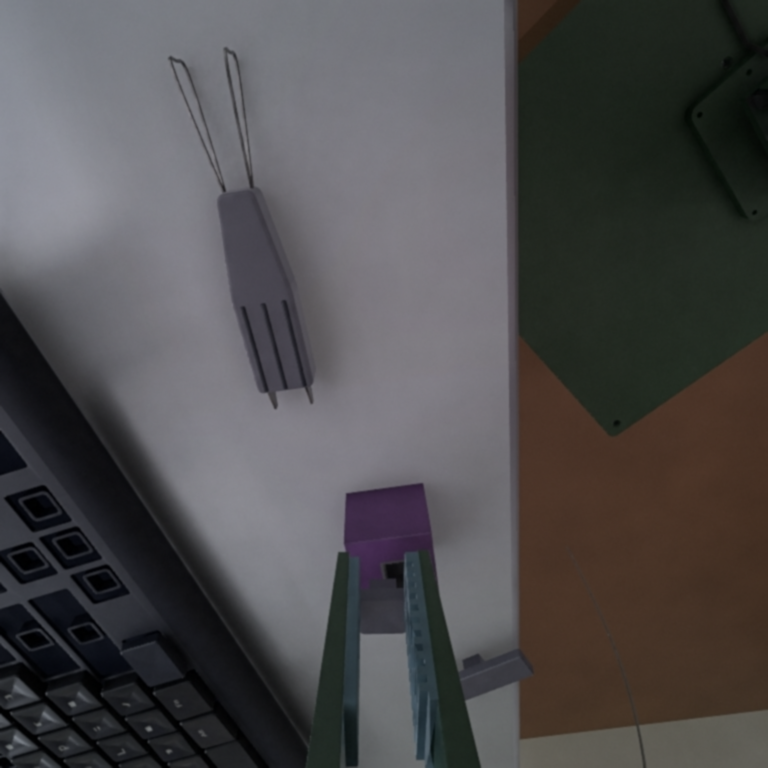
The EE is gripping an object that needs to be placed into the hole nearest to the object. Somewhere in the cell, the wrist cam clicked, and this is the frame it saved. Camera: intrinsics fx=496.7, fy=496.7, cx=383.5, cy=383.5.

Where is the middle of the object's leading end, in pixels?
(382, 588)
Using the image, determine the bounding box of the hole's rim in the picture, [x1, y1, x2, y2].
[382, 559, 425, 591]
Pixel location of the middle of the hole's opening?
(404, 575)
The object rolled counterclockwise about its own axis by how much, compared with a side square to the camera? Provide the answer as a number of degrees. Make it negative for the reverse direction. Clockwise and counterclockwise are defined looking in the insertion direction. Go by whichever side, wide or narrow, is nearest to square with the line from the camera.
-2
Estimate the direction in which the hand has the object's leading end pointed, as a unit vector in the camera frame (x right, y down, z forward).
[-0.03, -0.44, 0.90]
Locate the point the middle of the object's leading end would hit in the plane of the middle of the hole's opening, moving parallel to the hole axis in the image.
(381, 571)
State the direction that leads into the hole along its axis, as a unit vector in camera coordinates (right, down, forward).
[-0.04, -0.46, 0.89]
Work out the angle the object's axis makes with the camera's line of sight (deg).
48°
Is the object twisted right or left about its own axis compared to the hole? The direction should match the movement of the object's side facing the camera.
Right
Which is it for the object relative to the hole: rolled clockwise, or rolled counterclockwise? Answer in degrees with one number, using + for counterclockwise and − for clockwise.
-9
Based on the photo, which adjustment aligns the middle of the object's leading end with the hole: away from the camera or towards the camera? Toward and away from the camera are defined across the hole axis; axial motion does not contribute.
Away
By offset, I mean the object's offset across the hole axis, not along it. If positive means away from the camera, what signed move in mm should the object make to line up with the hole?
+3.1 mm
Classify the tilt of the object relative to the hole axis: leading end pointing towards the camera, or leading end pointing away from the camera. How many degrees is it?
Away, 2°
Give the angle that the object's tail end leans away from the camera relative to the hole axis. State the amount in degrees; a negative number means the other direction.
-2
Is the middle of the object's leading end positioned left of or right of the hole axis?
Left
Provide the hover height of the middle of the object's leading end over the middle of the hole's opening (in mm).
7.3 mm
